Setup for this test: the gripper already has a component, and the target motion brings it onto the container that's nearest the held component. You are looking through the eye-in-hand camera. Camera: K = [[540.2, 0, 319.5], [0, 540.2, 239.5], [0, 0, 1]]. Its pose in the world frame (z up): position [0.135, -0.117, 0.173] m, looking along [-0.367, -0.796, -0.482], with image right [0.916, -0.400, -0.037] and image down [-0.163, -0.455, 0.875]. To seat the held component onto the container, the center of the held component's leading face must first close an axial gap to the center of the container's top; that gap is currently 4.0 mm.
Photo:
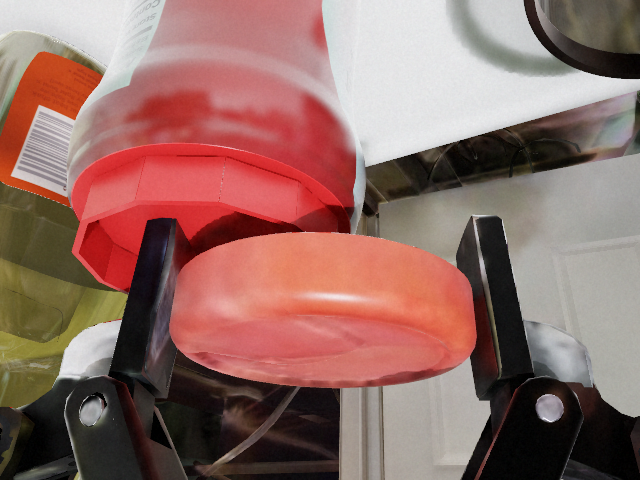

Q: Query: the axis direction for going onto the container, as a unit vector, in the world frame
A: [0.00, 0.00, -1.00]
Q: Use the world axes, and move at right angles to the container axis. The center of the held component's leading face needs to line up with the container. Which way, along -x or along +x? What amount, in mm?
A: 22 mm -x
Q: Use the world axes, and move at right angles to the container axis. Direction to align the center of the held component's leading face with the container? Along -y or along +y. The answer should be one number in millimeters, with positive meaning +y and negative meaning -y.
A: 14
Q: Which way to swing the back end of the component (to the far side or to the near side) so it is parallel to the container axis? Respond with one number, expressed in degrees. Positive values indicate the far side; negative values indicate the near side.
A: -1.2
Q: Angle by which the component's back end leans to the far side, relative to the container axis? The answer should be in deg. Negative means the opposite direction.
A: 1.2
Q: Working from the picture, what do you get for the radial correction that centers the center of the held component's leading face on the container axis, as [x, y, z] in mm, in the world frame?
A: [-22.1, 13.9, 0.0]
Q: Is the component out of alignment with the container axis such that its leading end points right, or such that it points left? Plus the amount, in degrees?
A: 0.1° left
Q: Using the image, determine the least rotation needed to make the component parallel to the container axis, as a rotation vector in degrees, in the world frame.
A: [-1, 0, 0]
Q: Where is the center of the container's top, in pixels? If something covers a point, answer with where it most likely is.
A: x=209, y=271
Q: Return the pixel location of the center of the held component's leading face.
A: x=323, y=298
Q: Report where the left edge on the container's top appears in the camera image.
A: x=76, y=259
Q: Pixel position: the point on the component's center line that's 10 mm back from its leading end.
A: x=322, y=341
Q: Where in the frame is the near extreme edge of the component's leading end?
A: x=347, y=230
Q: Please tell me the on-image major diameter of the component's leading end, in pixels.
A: 294
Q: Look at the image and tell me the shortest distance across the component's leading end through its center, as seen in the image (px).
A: 112
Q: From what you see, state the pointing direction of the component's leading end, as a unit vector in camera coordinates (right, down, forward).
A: [0.04, -0.88, 0.46]
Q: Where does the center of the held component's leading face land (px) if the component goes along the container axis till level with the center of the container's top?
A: x=324, y=282
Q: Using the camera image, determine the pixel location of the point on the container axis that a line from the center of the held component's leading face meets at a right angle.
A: x=207, y=287
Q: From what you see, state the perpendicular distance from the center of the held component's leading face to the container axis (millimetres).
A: 26
